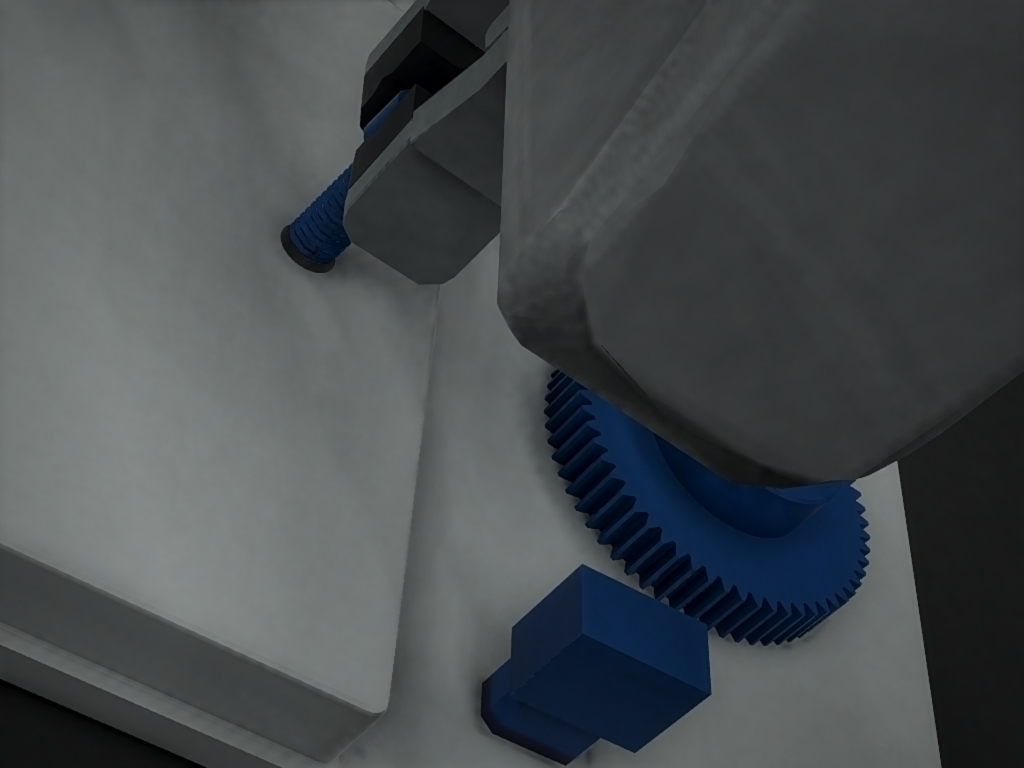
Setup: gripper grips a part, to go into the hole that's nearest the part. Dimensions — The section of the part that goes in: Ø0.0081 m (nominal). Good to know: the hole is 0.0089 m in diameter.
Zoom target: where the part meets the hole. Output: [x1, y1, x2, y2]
[250, 190, 350, 290]
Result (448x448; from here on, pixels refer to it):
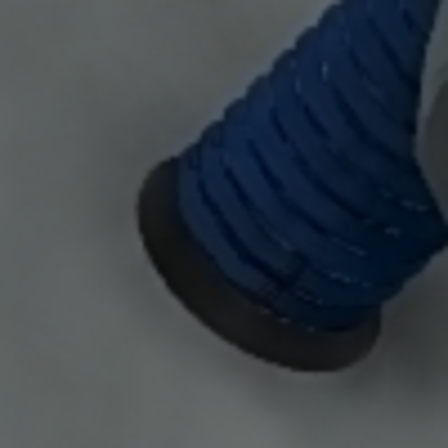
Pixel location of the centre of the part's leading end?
(273, 239)
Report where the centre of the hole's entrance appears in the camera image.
(261, 260)
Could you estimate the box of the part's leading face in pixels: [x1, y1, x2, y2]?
[172, 139, 372, 340]
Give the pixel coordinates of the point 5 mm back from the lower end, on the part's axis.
(366, 148)
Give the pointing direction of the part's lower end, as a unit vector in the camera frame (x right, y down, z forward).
[-0.66, 0.55, 0.51]
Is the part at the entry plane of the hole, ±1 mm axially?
Yes
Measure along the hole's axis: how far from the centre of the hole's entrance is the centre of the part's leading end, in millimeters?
0.9 mm
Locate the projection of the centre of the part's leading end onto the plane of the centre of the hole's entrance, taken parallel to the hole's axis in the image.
(259, 256)
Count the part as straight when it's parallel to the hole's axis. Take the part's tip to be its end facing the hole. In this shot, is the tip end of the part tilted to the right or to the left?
It's tilted to the left.
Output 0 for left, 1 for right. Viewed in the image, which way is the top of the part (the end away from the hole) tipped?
1
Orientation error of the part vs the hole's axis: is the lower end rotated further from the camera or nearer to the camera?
Nearer
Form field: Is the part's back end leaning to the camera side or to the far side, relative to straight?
The back end leans 3° to the far side.
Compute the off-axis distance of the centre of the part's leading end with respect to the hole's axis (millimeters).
0.2 mm
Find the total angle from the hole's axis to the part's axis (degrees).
6 degrees
